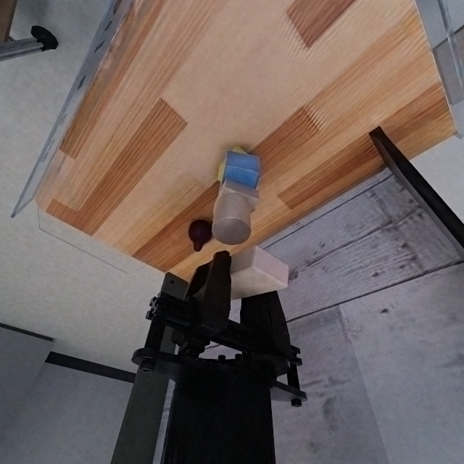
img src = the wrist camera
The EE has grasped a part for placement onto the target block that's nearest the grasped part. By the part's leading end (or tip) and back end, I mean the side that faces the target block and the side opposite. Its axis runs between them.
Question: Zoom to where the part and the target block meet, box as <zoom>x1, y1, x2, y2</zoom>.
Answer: <zoom>160, 180, 290, 310</zoom>
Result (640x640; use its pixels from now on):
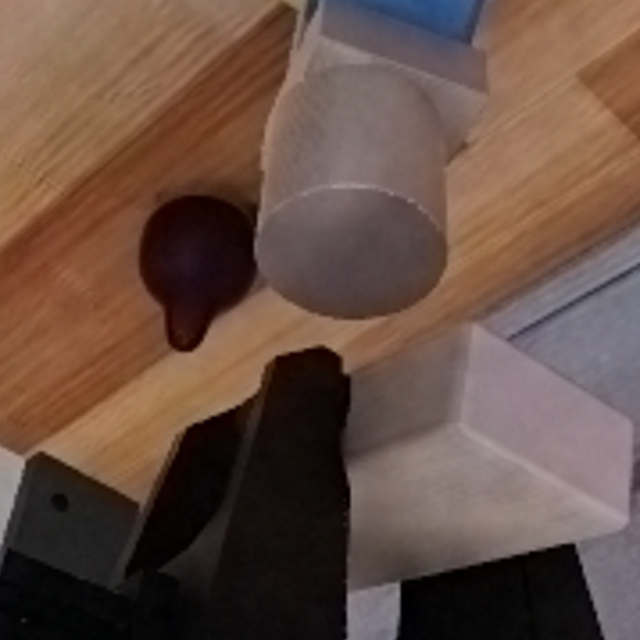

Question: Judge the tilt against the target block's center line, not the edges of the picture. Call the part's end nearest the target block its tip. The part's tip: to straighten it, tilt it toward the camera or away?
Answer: Away, by 11°.

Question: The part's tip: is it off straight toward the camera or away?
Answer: Toward, by 11°.

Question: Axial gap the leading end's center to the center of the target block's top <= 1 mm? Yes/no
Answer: No
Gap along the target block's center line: 27.5 mm
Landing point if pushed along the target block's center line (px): [394, 284]
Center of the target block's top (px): [351, 257]
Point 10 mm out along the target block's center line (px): [348, 306]

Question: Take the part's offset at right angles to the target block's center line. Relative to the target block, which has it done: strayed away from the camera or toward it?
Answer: away

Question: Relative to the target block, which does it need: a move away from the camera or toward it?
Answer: toward
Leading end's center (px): [392, 428]
